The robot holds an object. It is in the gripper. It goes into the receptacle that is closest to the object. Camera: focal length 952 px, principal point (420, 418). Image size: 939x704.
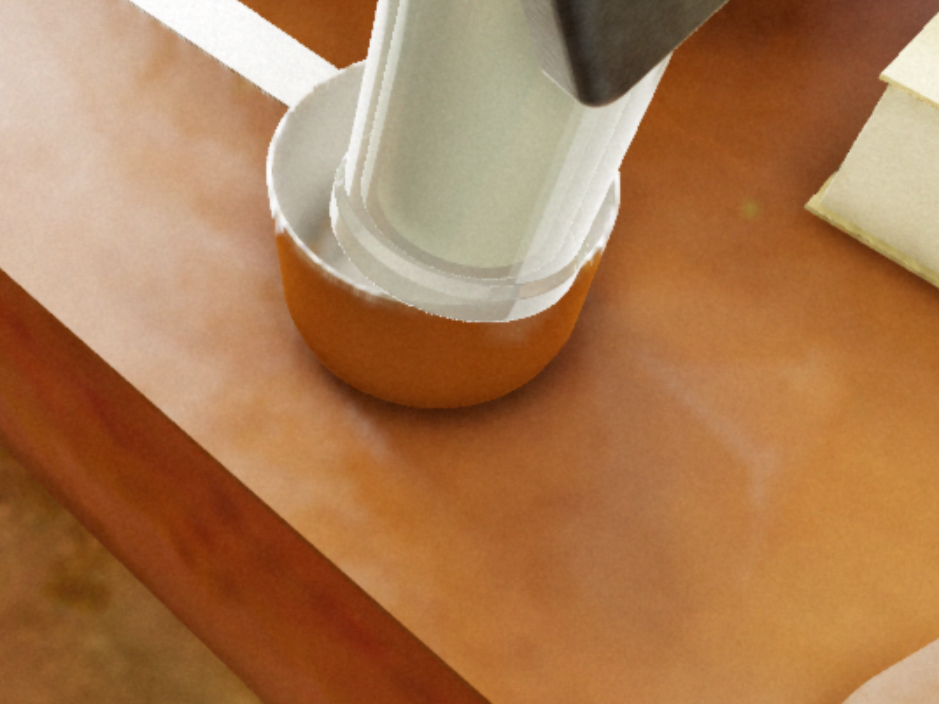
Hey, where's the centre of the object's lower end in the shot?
(456, 229)
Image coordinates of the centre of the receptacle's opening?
(444, 166)
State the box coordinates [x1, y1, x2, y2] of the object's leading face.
[329, 147, 577, 323]
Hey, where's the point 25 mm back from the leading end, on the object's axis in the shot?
(513, 57)
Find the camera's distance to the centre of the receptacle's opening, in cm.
15.1 cm
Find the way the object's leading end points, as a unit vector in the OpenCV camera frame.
[-0.22, 0.60, 0.77]
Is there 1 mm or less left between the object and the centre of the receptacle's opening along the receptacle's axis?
no
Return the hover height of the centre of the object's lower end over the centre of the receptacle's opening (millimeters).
12.6 mm
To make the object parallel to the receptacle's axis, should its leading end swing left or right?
right
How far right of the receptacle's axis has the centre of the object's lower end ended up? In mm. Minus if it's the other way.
2.6
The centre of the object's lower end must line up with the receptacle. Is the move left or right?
left
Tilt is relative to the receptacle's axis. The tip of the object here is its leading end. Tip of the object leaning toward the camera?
Yes
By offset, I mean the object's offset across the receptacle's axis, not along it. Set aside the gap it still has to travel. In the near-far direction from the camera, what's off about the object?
It's too near the camera.
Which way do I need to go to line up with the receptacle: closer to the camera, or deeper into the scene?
Deeper into the scene.
